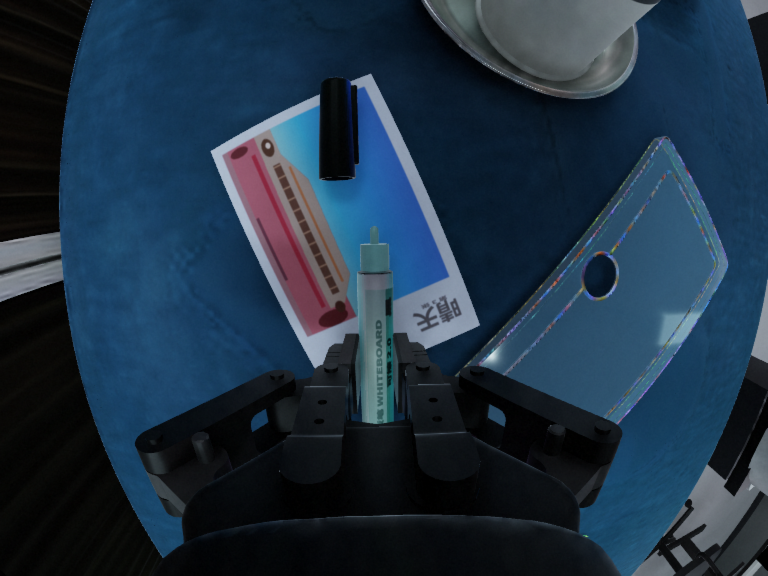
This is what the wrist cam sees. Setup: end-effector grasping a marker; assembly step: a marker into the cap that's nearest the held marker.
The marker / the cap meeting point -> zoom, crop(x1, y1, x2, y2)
crop(240, 130, 470, 360)
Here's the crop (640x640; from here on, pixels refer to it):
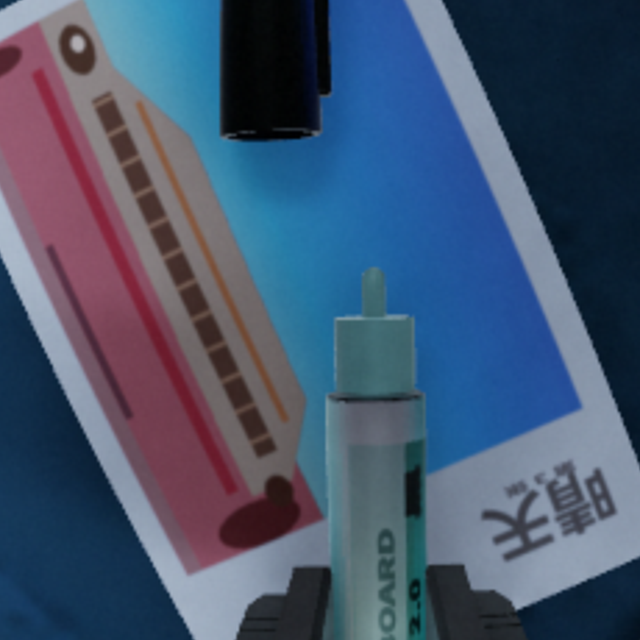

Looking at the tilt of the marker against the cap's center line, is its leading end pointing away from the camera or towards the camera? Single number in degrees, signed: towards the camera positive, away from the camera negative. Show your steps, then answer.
If it were straight, the marker would be seen about 92° from end-on
It's seen about 90° from end-on
Its back end leans 92 - 90 = 2° towards the camera, so its leading end points away from the camera
=> -2

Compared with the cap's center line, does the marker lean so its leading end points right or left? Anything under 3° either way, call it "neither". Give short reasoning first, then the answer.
Leading end at [373, 267]
50 mm back along its center line: [379, 576]
If it were straight, that would be at [384, 572]
The difference has a component of 6.2 px left
At about 6.05 px/mm, that's 6.2 / 6.05 = 1.0 mm
Its back end leans asin(1.0 / 50) = 1° that way, so its leading end points right
=> neither
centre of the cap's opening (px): [271, 135]
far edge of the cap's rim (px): [273, 140]
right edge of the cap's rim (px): [315, 133]
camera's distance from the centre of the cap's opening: 15.2 cm
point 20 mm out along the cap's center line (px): [275, 260]
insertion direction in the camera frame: [-0.03, -0.98, -0.21]
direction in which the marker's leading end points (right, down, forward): [-0.01, -0.98, -0.18]
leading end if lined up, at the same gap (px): [276, 270]
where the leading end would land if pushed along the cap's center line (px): [369, 129]
